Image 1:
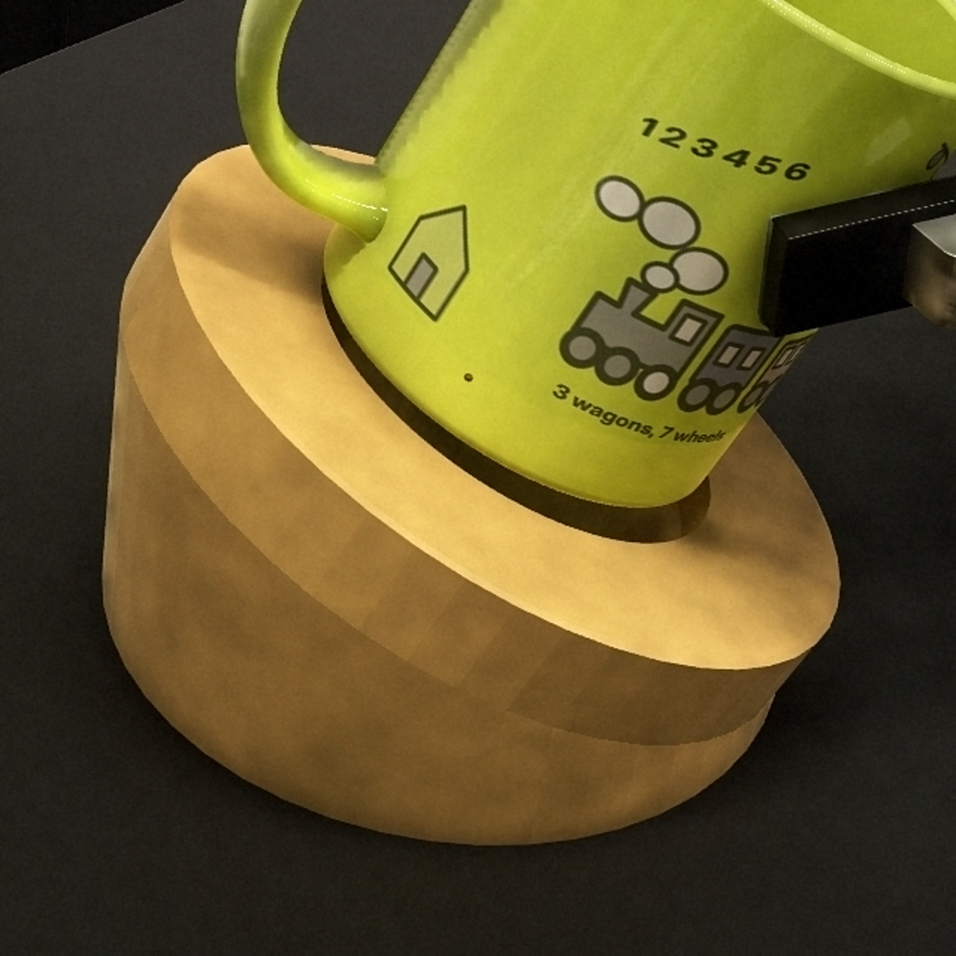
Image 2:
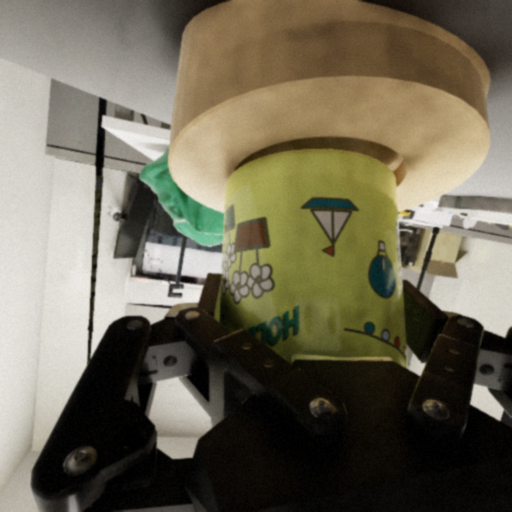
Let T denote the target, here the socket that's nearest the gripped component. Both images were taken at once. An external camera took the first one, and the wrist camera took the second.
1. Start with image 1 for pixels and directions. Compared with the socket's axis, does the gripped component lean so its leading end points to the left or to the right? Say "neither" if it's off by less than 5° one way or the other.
neither

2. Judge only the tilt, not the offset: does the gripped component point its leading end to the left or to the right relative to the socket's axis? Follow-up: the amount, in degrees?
right, 0.6°

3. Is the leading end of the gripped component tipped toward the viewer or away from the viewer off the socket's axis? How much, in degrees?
away, 0.7°

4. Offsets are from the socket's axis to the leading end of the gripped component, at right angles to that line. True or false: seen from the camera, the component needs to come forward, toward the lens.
True
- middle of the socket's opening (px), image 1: (520, 384)
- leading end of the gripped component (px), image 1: (514, 360)
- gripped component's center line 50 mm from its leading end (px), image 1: (657, 150)
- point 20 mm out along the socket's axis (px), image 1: (577, 303)
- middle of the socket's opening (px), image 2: (315, 183)
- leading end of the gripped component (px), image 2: (307, 188)
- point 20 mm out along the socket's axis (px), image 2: (315, 220)
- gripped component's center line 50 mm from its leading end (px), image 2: (307, 285)
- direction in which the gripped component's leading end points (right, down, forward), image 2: [0.02, -0.98, 0.19]
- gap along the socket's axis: 2 mm
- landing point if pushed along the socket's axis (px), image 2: (307, 184)
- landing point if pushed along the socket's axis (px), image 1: (508, 369)
